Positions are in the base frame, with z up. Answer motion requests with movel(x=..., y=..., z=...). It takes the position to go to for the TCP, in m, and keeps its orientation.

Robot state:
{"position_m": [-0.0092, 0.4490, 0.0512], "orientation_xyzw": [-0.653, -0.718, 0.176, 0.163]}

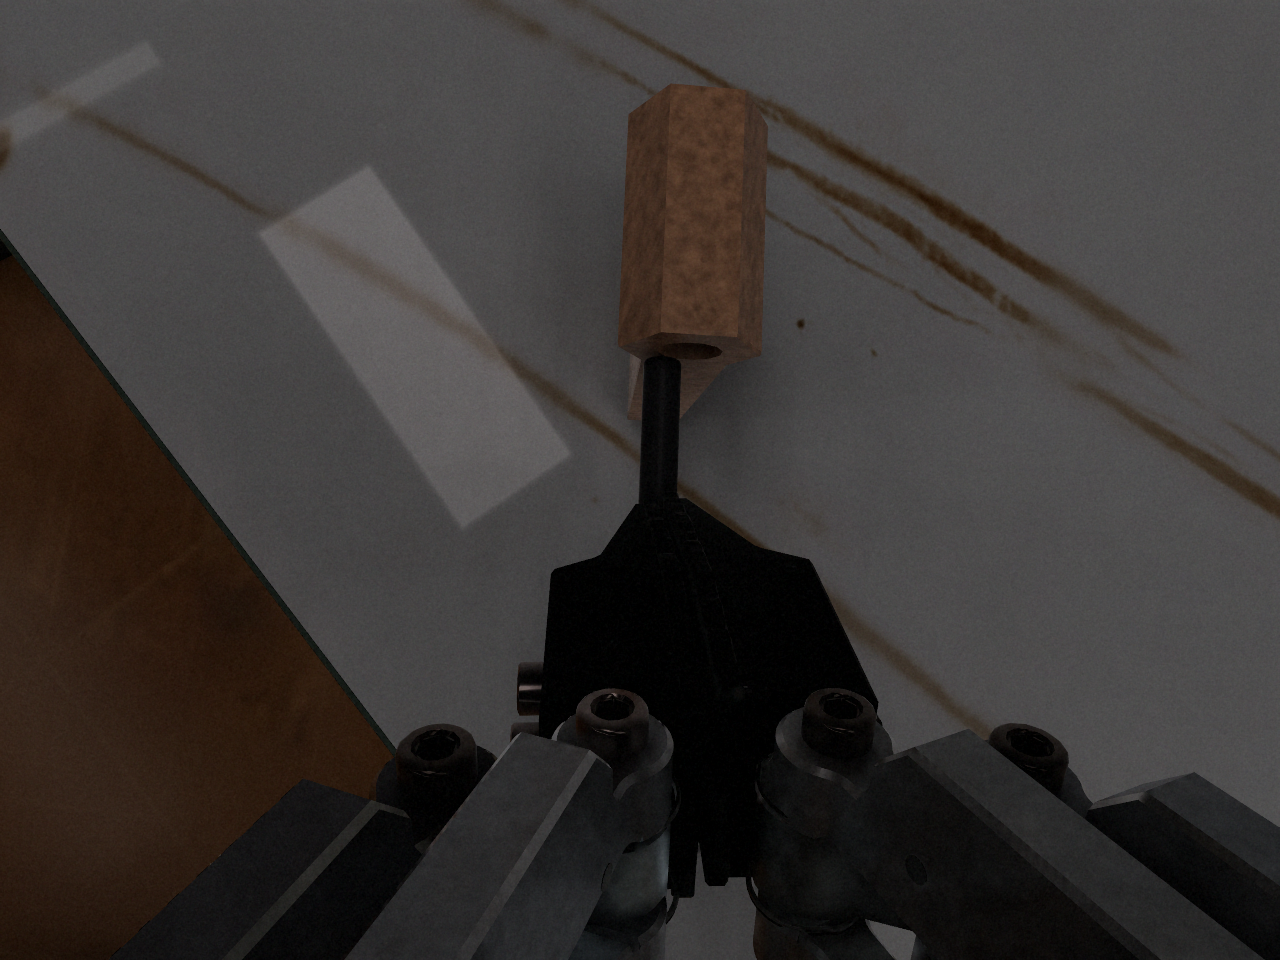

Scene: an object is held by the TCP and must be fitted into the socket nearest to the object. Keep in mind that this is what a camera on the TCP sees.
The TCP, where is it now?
[-0.0092, 0.4490, 0.0512]
